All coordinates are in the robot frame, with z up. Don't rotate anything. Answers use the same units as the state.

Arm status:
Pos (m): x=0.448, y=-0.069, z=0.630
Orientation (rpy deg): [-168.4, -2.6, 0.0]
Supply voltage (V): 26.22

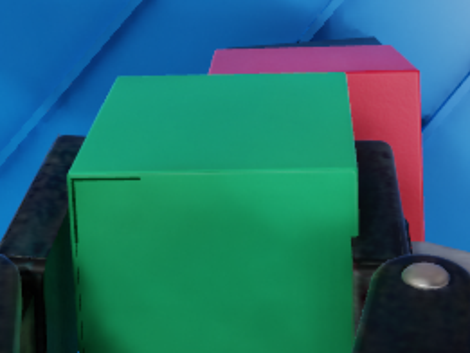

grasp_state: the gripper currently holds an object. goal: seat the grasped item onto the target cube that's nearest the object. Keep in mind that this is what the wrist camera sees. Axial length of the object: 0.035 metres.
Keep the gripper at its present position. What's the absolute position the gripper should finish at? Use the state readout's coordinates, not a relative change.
x=0.448, y=-0.069, z=0.630
